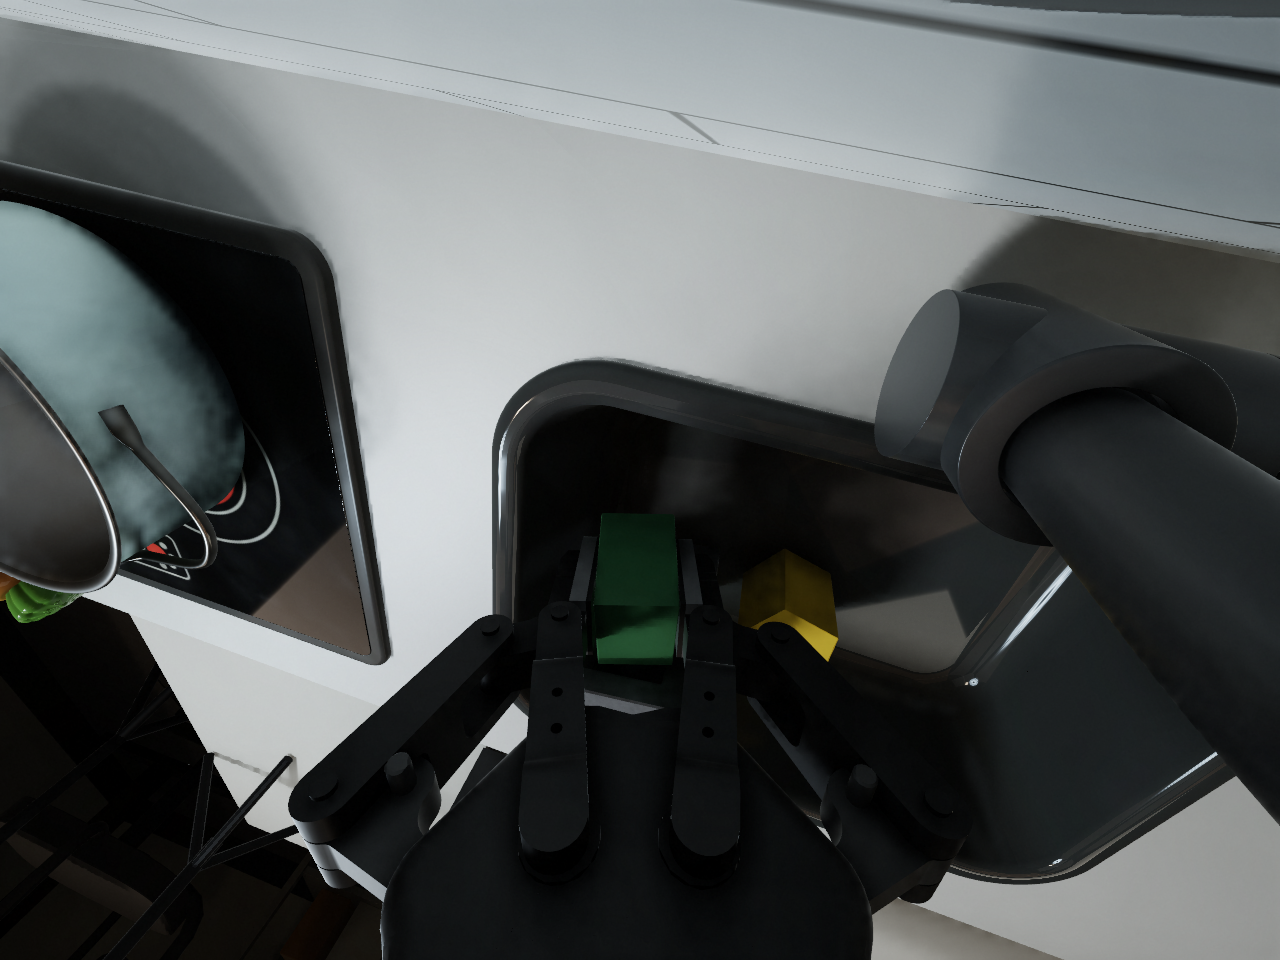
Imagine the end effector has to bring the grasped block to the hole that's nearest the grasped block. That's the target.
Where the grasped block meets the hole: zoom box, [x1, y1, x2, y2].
[520, 440, 820, 740]
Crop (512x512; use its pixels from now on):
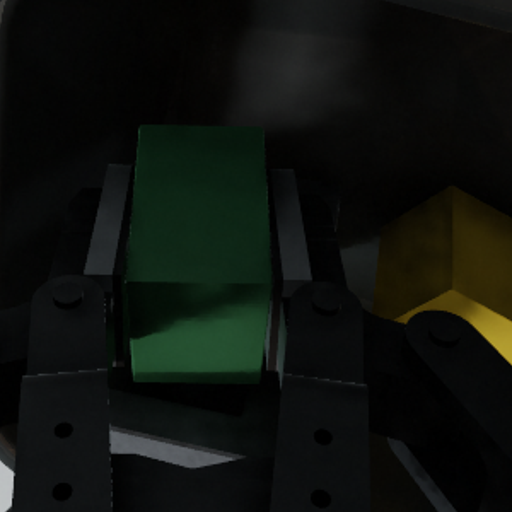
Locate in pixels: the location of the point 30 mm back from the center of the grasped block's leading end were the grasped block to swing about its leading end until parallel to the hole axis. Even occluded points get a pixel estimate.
(200, 196)
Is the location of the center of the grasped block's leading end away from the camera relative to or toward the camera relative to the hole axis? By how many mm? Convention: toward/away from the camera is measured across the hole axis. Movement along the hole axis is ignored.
Away, 1.9 mm
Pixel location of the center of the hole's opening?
(196, 326)
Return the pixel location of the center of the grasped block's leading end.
(197, 301)
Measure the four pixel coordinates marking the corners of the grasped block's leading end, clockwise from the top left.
(144, 229), (253, 231), (260, 385), (132, 383)
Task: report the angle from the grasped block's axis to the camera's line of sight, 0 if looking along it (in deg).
32°
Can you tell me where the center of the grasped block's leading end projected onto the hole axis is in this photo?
(197, 308)
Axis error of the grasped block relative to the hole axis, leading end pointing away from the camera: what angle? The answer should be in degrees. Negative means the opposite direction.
12
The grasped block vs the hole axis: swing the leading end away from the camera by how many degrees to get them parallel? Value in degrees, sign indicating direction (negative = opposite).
-12
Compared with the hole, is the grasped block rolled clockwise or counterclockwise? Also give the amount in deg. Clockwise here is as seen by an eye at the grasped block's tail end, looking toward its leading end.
Counterclockwise, 13°
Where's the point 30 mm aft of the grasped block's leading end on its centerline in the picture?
(200, 218)
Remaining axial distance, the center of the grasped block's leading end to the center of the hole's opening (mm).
5.8 mm
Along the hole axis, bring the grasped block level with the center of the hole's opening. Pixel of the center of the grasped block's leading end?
(197, 320)
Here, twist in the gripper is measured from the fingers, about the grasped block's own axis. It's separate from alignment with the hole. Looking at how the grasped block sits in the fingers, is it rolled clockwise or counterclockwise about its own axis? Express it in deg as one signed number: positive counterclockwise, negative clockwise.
1
